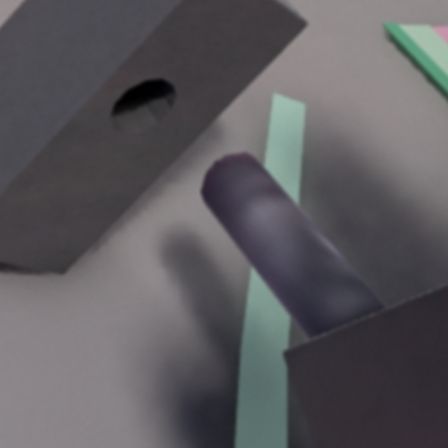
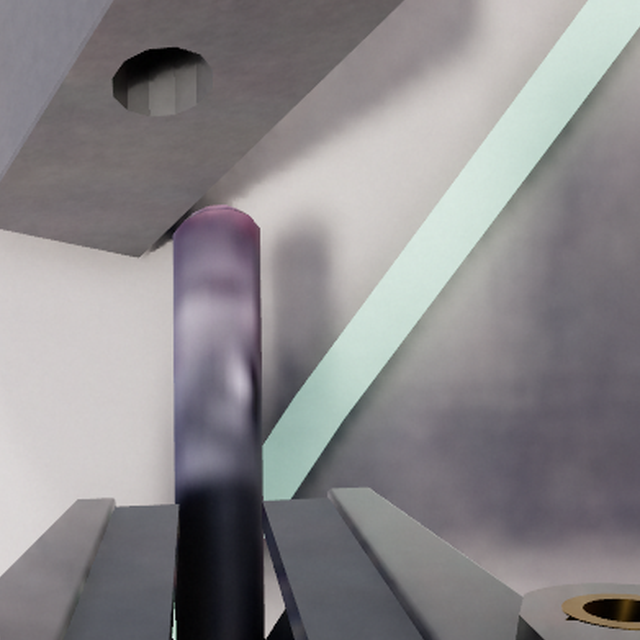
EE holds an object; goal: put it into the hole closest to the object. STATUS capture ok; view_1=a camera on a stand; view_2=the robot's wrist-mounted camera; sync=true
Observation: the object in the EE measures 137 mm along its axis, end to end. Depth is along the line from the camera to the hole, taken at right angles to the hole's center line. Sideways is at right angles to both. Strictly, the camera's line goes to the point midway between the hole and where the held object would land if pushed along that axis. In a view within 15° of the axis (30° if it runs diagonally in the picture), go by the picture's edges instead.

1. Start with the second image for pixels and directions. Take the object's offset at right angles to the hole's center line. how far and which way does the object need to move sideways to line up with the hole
6.4 mm left

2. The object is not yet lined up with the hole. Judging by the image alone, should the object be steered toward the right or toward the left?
Toward the left

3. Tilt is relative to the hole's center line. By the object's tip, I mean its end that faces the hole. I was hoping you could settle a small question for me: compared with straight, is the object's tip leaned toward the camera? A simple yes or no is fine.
No

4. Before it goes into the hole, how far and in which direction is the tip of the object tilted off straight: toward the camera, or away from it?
7° away from the camera

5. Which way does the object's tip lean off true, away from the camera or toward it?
Away
